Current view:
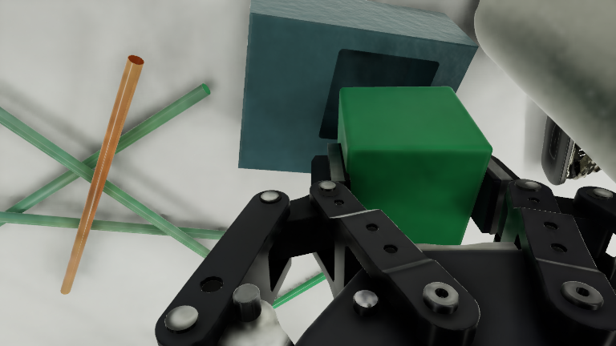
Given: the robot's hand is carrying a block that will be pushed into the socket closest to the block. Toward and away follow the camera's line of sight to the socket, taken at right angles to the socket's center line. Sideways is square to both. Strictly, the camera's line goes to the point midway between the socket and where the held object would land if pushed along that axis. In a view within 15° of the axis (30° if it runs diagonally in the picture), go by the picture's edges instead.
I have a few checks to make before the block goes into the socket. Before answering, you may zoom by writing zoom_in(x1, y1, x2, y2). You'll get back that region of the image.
zoom_in(250, 30, 490, 270)
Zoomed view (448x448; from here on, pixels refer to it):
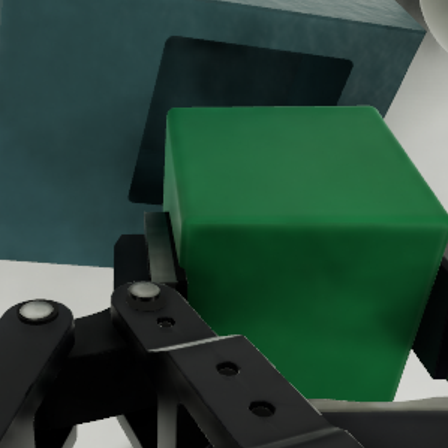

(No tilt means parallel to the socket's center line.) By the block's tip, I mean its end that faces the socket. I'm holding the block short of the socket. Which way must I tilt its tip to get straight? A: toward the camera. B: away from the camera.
A

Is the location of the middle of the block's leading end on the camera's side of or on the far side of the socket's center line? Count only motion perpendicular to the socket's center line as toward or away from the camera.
Far side

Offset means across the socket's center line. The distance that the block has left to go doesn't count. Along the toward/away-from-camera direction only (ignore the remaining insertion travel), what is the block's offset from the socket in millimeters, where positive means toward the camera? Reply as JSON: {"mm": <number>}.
{"mm": -5.7}

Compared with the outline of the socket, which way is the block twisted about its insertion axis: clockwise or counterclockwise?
It's twisted counterclockwise.

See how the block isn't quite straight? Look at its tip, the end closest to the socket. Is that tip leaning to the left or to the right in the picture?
Right

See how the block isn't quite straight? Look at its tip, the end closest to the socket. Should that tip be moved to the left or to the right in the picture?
Left
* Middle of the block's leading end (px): [259, 194]
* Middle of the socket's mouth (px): [234, 135]
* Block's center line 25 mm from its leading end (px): [276, 252]
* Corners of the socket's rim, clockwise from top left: [167, 34], [355, 60], [288, 216], [126, 202]
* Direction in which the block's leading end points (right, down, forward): [0.01, -0.61, 0.79]
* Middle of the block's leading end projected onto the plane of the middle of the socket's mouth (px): [240, 151]
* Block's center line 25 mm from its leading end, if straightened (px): [286, 258]
